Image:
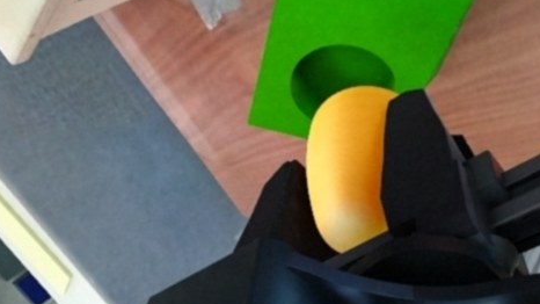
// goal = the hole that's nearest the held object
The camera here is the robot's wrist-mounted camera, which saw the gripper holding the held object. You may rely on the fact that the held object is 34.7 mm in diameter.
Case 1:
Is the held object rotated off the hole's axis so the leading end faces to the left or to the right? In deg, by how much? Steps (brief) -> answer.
Leading end at [369, 138]
30 mm back along its center line: [358, 201]
If it were straight, that would be at [367, 220]
The difference has a component of 10.4 px to the left
At about 4.06 px/mm, that's 10.4 / 4.06 = 2.6 mm
Its back end leans asin(2.6 / 30) = 5° that way, so its leading end points to the right
Final answer: right, 5°

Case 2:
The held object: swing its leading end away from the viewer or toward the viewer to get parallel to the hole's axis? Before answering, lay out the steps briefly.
Leading end at [369, 138]
30 mm back along its center line: [358, 201]
If it were straight, that would be at [367, 220]
The difference has a component of 16.3 px toward the viewer
At about 2.56 px/mm, that's 16.3 / 2.56 = 6.4 mm
Its back end leans asin(6.4 / 30) = 12° that way, so its leading end points away from the viewer
Final answer: toward

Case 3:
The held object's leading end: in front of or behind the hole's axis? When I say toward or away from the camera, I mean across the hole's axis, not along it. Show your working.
Leading end at [369, 138], hole at [343, 89]
Gap along the axis ≈ 27.6 mm
Pushed straight in, it lands at [370, 81]
Its miss has a component of 9.4 px toward the viewer
Scale that way ≈ 2.35 px/mm
Offset = 9.4 / 2.35 = 4.0 mm
Final answer: in front
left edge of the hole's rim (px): [289, 87]
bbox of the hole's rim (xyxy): [289, 44, 396, 128]
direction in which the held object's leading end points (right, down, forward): [0.12, -0.48, 0.87]
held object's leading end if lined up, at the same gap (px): [338, 146]
